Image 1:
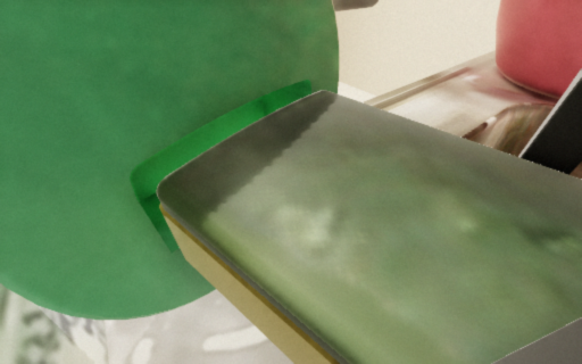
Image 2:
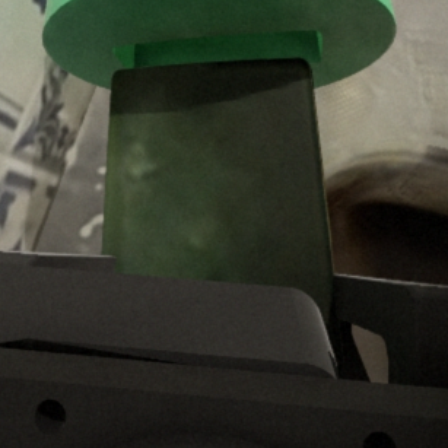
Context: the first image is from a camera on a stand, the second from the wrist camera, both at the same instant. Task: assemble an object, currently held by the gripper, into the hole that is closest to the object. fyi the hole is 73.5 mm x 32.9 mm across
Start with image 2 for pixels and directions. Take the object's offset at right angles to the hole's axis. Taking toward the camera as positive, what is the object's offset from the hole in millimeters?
2.1 mm

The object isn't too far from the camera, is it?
No, it isn't.

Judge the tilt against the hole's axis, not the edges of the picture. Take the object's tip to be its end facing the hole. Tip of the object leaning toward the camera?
Yes

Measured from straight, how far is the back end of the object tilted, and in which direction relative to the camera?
4.5°, away from the camera

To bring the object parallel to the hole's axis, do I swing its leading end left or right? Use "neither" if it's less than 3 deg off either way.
neither

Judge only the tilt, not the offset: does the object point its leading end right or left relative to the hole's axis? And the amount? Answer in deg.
left, 0.3 deg

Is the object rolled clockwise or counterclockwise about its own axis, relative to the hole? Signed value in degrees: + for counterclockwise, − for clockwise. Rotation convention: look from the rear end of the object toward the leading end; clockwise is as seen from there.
-0.8
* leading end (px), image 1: [260, 154]
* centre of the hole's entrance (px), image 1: [251, 150]
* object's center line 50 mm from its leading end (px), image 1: [419, 241]
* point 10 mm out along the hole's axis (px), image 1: [273, 160]
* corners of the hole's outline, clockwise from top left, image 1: [115, 166], [312, 71], [309, 143], [171, 253]
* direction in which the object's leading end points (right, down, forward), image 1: [-0.79, -0.45, 0.41]
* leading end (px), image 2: [211, 69]
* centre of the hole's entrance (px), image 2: [218, 53]
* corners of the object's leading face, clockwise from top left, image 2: [109, 65], [307, 51], [306, 72], [131, 83]
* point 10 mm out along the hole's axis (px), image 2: [219, 80]
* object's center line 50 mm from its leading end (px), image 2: [216, 227]
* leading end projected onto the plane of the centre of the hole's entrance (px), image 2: [211, 51]
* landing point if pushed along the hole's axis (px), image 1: [246, 147]

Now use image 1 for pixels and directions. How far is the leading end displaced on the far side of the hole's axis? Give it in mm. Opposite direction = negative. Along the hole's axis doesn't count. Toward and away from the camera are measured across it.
-3.2

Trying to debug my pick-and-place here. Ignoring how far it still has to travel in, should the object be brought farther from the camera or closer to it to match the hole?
Farther

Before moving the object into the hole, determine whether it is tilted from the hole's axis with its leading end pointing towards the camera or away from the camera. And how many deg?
towards, 2.9 deg

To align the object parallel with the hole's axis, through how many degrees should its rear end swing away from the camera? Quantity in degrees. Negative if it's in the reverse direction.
-2.9
